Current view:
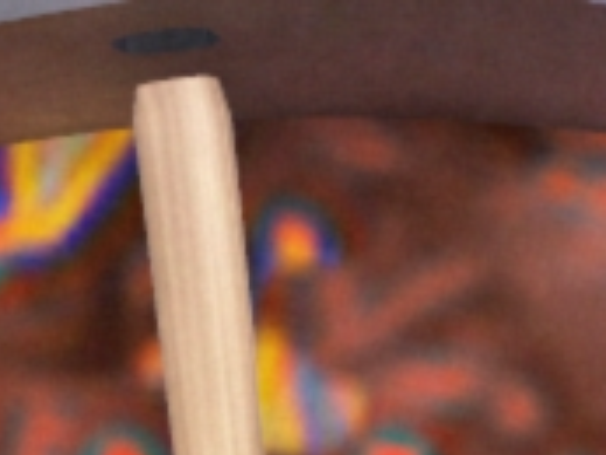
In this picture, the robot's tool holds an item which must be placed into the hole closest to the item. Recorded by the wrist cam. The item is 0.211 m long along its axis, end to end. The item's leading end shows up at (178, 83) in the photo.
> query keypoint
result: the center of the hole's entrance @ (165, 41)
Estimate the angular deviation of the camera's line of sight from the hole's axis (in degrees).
74 deg
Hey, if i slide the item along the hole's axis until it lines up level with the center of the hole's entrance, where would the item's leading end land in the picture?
(175, 33)
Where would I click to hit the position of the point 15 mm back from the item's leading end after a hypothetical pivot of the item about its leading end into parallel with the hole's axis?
(195, 337)
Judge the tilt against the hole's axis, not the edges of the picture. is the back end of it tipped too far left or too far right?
right
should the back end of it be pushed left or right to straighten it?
left
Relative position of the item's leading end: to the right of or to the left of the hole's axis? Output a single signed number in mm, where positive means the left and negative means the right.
-0.6
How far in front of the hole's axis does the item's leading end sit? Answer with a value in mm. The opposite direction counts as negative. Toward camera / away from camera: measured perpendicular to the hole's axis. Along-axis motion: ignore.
1.5
